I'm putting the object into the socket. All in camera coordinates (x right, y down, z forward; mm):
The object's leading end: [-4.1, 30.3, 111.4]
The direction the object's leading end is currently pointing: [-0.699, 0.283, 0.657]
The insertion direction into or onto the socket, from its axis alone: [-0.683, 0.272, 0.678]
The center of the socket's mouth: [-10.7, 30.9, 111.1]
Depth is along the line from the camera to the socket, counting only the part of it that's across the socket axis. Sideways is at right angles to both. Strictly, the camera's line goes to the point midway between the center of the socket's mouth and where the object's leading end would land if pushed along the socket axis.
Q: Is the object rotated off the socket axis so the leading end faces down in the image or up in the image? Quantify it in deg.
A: Down, 1°
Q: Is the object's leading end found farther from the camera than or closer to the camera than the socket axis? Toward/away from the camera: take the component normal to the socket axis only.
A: Farther
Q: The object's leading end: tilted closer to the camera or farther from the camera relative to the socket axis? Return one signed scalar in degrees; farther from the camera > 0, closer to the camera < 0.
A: -1
